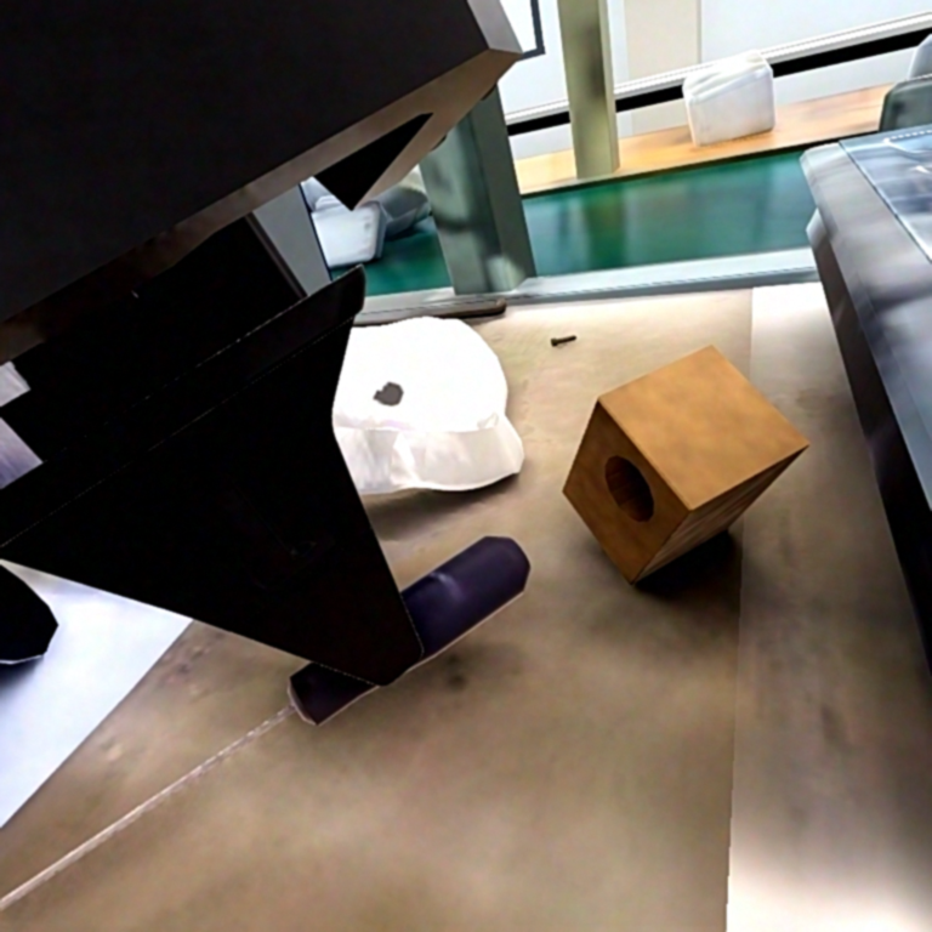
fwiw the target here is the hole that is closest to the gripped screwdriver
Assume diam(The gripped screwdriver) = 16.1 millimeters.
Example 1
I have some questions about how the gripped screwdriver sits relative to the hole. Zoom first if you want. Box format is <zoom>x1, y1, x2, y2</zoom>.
<zoom>370, 380, 770, 780</zoom>
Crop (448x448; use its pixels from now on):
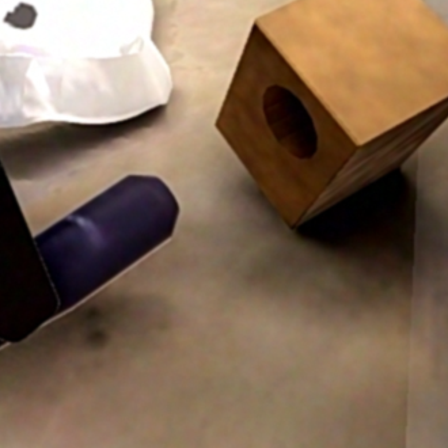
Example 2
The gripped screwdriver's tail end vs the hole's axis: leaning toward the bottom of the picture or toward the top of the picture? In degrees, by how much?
6° down
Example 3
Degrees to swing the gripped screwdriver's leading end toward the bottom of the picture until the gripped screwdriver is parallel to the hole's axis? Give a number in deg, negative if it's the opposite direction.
6
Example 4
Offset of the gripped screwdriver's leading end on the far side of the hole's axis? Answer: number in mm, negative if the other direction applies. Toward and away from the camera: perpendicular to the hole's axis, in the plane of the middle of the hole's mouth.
10.1
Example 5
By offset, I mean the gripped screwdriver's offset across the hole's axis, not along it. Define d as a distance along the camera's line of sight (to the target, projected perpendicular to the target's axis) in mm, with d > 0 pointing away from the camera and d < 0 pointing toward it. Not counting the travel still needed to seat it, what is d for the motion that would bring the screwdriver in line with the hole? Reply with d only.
-10.1
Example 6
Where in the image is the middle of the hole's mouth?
(288, 122)
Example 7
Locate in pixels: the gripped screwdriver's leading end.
(165, 195)
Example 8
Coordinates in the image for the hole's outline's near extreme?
(308, 111)
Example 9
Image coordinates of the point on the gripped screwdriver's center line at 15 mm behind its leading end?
(107, 235)
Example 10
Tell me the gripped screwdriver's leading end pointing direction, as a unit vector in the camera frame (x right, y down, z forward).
[0.82, -0.50, 0.29]
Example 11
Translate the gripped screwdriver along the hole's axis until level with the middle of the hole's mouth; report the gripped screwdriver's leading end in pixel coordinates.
(271, 139)
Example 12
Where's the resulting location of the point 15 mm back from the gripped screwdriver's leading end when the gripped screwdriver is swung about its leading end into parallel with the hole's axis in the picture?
(103, 228)
